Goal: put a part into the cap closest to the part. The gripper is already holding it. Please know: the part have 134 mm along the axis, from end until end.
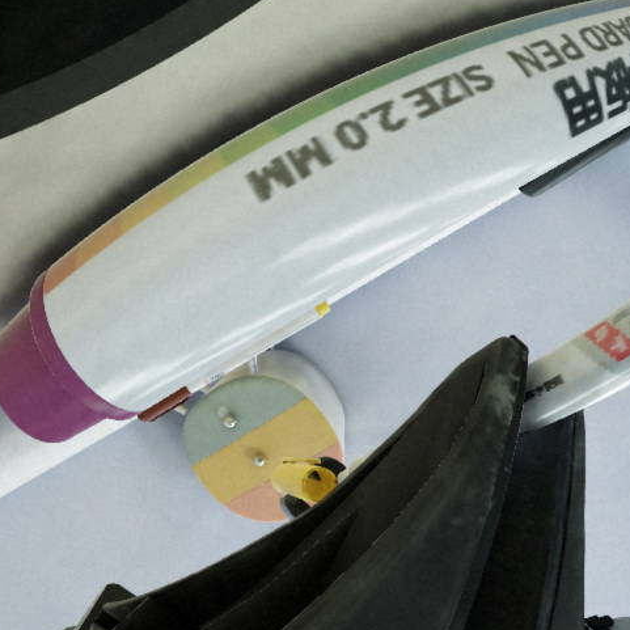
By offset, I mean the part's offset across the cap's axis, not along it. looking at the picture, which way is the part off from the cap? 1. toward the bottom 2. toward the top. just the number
2
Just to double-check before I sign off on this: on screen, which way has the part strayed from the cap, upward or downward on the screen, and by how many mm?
Upward, 1.6 mm
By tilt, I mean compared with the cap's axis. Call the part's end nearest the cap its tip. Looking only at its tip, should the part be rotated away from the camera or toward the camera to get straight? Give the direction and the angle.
Away from the camera, 7°
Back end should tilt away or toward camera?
toward
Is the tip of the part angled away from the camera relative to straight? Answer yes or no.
no
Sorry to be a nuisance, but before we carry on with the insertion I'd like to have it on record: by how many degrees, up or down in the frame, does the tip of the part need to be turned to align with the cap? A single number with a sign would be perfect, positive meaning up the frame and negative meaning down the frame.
+15°
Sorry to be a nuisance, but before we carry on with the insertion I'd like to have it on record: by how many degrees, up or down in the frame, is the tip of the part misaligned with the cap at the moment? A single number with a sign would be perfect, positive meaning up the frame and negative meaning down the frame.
-15°
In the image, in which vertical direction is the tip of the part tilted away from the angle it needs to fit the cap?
Down
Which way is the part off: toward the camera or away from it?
Away from the camera, 2.3 mm.
